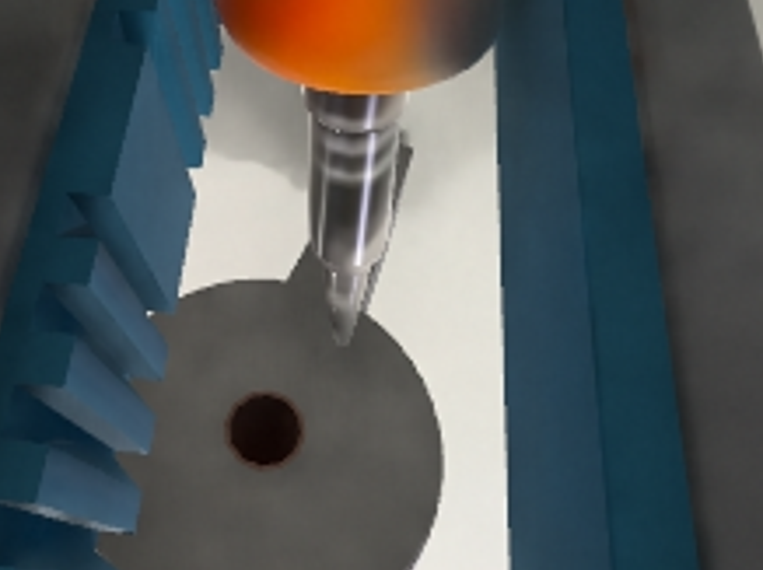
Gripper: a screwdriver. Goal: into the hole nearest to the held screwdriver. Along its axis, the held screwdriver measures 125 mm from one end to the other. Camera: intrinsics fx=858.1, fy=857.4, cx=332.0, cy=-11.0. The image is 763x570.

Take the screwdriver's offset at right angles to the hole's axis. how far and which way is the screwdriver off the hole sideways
6 mm right

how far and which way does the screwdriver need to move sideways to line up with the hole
6 mm left

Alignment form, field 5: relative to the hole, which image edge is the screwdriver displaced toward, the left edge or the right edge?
Right edge

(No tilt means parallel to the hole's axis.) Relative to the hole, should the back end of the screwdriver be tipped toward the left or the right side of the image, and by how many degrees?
Toward the right side, 6 degrees

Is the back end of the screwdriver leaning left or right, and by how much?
Left, 6°

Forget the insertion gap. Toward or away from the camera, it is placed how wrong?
Too far away from the camera

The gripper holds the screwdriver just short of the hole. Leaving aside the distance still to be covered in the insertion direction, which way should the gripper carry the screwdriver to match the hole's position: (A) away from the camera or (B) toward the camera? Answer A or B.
B

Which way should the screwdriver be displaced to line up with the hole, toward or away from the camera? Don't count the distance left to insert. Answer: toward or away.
toward
